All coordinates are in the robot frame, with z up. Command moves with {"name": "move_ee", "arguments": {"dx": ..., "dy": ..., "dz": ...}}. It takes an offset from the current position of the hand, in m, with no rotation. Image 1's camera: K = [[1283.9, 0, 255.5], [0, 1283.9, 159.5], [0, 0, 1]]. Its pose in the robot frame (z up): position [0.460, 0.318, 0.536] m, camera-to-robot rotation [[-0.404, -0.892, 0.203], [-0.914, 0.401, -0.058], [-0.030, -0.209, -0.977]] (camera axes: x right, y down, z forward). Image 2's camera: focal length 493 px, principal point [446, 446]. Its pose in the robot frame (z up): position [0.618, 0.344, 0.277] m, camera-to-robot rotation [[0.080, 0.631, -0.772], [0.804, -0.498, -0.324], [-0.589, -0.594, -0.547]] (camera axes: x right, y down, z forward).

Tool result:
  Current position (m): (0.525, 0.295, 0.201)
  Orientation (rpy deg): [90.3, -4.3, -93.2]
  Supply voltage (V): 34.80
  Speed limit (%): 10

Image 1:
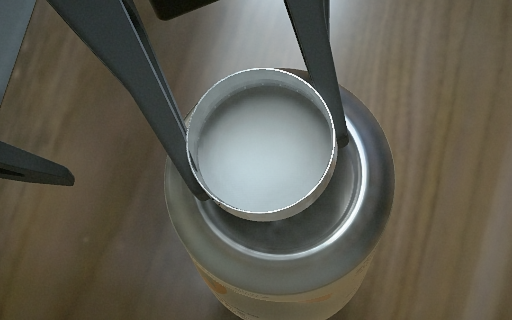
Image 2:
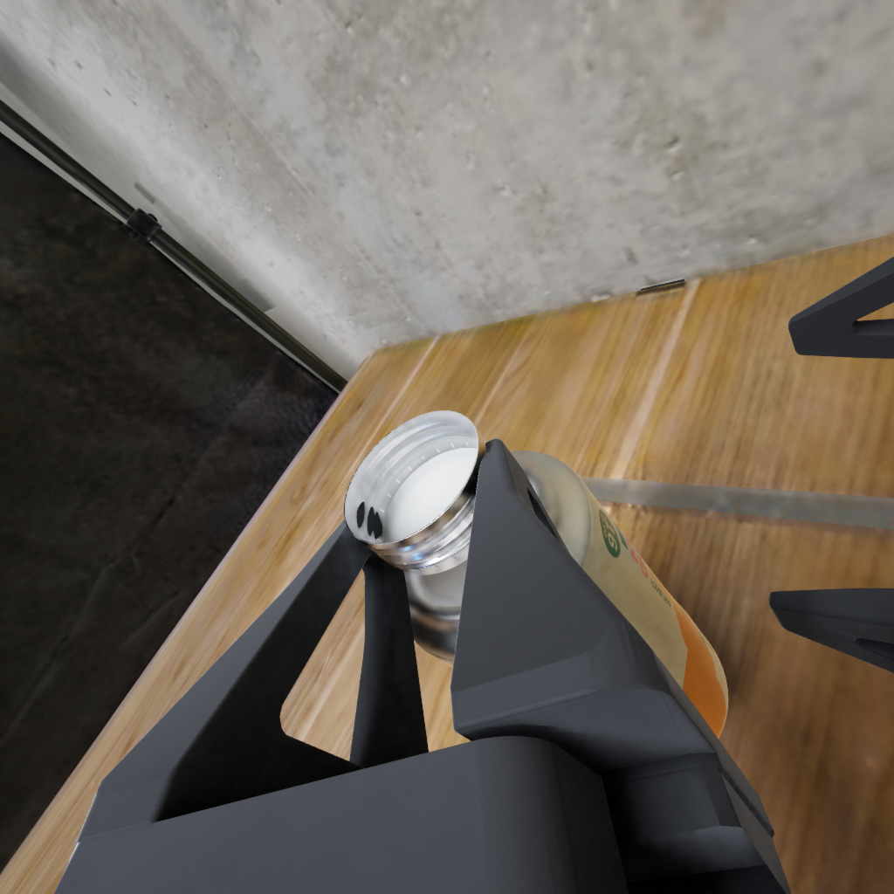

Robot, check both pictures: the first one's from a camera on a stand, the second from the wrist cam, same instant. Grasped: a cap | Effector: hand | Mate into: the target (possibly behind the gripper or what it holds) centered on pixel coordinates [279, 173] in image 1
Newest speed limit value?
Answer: 10%

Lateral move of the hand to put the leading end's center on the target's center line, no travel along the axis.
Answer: {"name": "move_ee", "arguments": {"dx": -0.004, "dy": -0.002, "dz": 0.000}}

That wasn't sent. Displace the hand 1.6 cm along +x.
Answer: {"name": "move_ee", "arguments": {"dx": 0.016, "dy": 0.000, "dz": 0.000}}
